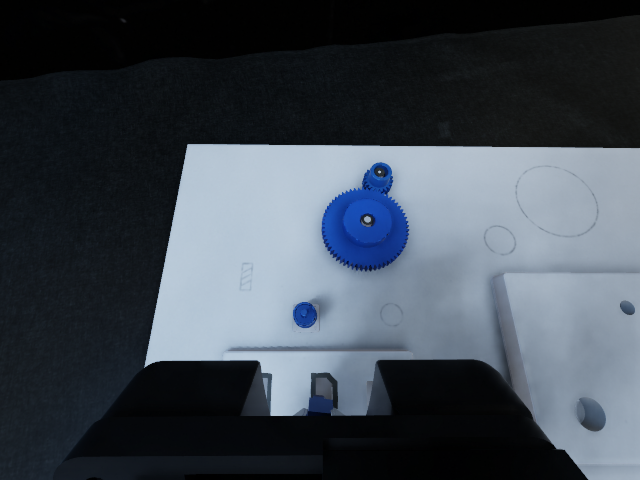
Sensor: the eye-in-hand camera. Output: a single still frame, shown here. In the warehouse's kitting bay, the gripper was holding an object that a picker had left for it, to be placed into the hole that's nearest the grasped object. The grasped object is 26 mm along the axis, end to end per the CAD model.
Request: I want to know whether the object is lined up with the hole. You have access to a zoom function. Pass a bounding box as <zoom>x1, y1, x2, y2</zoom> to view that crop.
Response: <zoom>250, 370, 360, 480</zoom>
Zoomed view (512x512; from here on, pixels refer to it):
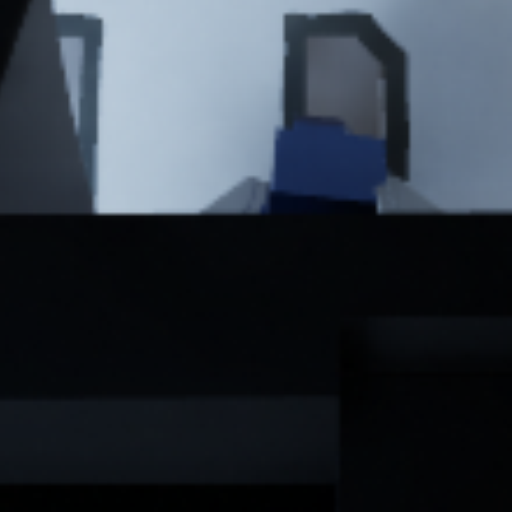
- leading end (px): (320, 192)
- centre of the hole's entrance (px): (344, 118)
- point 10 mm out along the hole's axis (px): (347, 131)
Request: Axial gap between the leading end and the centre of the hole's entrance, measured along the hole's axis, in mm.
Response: Hard to tell from nearly end-on: about 6 to 26 mm. A look from the side would settle it.
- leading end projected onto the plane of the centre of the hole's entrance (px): (319, 175)
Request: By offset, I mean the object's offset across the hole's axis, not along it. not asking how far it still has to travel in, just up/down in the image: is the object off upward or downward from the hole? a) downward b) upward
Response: a
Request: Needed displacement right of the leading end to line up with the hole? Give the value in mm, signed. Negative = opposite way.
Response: 3.1
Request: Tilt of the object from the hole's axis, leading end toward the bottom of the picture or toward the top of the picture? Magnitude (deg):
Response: Unclear from this view: probably between 28° up and 1° down. A closer look or another angle would help.
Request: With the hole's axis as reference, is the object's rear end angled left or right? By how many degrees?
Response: Can't tell exactly from this view: somewhere between 25° left and 6° right. A closer look or another angle would help.
